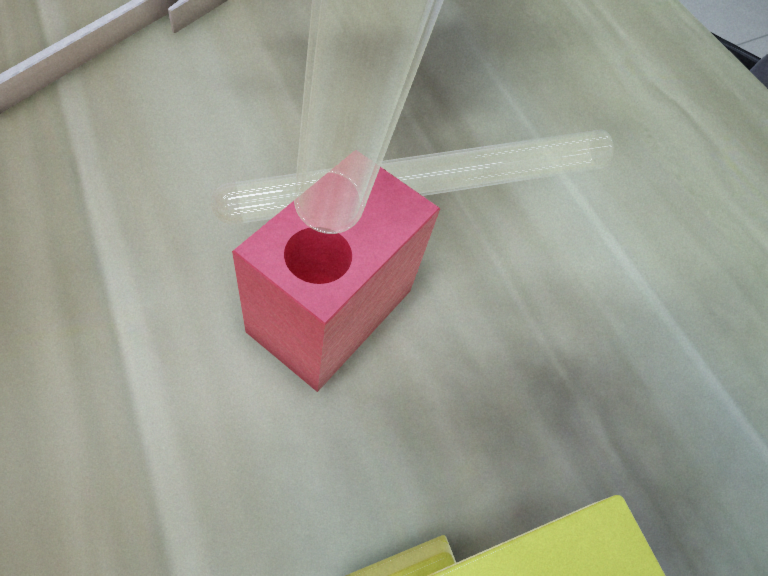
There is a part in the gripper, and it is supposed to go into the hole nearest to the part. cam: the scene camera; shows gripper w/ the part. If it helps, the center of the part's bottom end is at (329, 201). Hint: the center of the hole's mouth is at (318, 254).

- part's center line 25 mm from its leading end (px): (342, 144)
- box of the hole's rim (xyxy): [284, 227, 352, 283]
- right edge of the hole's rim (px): (352, 257)
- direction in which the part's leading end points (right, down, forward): [-0.18, 0.24, 0.95]
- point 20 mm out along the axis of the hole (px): (322, 202)
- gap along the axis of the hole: 18.2 mm
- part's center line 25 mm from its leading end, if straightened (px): (337, 112)
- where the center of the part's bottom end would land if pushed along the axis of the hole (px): (325, 248)
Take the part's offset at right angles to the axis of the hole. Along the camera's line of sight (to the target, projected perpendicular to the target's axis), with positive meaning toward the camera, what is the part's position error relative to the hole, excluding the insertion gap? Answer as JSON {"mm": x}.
{"mm": -1.9}
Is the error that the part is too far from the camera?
Yes
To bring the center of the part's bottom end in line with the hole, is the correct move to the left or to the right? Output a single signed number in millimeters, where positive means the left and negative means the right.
+1.5
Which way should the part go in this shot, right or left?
It should go left.
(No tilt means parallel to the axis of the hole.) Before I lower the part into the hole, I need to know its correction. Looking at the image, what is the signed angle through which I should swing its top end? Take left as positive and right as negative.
3°
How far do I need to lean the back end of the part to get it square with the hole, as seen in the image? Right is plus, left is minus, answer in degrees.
-3°
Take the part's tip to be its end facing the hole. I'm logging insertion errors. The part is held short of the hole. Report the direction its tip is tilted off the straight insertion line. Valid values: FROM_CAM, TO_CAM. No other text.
FROM_CAM
